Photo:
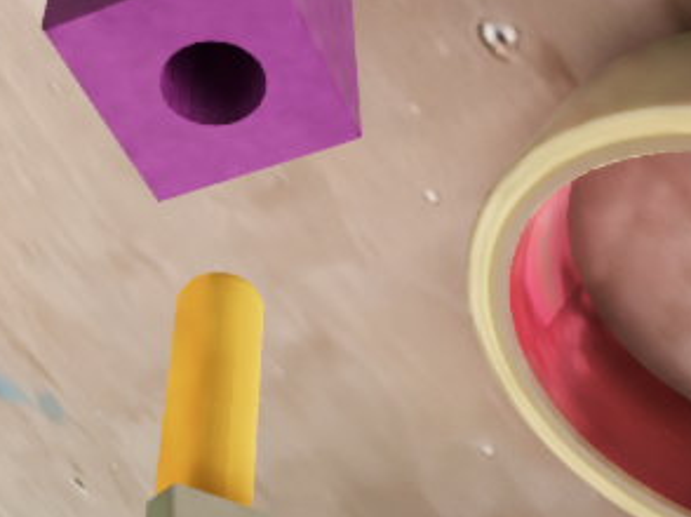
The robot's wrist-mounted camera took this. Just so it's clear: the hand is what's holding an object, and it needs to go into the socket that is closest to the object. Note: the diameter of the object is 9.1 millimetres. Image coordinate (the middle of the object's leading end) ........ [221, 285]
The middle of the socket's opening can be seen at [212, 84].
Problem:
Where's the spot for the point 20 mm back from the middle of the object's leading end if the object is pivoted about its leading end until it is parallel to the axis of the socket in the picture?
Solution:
[214, 441]

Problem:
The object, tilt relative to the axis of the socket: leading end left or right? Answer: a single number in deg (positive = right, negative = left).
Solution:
2

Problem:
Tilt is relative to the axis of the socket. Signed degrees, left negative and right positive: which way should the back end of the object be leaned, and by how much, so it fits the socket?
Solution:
+2°

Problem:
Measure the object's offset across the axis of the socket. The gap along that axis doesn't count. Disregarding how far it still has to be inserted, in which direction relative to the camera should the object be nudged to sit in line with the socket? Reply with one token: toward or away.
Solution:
toward

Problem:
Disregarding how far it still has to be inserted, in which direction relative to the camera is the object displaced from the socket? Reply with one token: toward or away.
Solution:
away

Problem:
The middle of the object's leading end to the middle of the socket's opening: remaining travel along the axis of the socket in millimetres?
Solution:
30 mm

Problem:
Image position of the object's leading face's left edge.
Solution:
[183, 282]

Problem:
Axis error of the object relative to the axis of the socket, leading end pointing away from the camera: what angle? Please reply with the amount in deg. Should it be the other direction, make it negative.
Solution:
-5

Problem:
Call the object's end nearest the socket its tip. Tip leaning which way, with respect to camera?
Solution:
Toward the camera.

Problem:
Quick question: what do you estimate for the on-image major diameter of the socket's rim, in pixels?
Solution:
108 px

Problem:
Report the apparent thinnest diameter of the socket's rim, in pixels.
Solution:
84 px

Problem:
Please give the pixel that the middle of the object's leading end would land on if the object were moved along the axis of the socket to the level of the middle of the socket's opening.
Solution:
[228, 105]

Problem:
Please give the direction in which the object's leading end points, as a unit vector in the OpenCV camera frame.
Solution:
[0.09, -0.76, 0.65]

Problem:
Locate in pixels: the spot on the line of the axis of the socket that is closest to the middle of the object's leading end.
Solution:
[203, 264]

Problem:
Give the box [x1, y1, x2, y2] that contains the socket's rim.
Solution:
[159, 40, 267, 125]

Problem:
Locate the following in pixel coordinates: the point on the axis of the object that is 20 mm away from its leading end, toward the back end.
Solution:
[207, 451]

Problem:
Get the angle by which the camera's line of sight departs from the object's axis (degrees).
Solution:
52 deg
